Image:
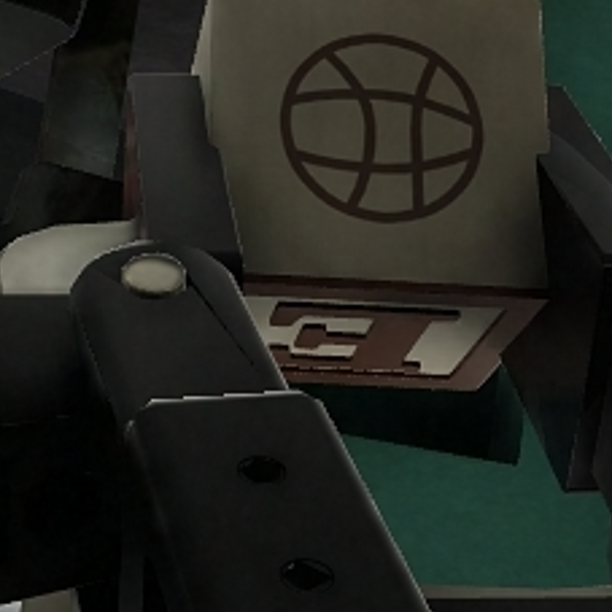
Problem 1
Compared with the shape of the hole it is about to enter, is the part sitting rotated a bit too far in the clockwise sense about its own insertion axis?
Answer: No
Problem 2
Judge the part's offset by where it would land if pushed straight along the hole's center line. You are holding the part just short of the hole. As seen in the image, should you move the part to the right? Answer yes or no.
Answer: Yes
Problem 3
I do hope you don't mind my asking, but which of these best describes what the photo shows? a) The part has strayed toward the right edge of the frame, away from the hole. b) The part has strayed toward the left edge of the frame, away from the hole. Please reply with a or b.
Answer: b
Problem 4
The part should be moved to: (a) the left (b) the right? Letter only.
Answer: b
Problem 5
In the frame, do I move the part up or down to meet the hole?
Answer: down
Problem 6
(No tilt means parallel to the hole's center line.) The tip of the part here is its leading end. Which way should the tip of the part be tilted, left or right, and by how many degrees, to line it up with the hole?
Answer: Right, 3 degrees
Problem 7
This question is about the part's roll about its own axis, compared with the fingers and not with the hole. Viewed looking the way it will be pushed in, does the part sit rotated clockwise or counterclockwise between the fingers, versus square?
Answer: clockwise
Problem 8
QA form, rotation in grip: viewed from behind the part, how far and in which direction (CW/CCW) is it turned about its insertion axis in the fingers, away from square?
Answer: 3° CW
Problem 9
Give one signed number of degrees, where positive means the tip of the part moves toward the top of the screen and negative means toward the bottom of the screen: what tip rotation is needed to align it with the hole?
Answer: 6
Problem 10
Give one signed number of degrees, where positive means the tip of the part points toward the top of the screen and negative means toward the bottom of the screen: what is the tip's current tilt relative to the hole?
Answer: -6
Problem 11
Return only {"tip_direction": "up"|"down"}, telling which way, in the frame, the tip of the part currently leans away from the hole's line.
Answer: {"tip_direction": "down"}
